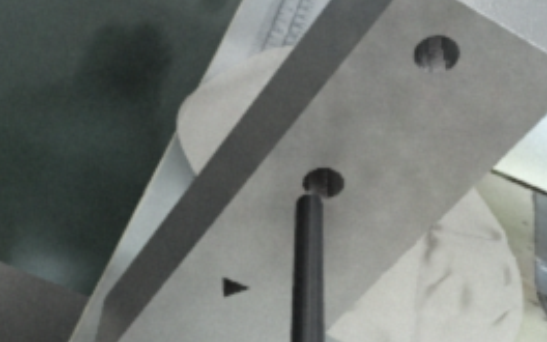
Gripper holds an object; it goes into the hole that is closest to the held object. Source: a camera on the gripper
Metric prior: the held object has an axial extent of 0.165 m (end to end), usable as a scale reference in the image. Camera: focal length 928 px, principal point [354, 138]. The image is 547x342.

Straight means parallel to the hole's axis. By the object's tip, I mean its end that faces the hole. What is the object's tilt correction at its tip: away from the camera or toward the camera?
The tip needs 11° toward the camera.

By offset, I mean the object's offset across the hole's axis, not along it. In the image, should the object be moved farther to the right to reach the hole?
Yes

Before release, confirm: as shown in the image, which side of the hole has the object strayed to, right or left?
Left

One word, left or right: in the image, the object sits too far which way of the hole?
left
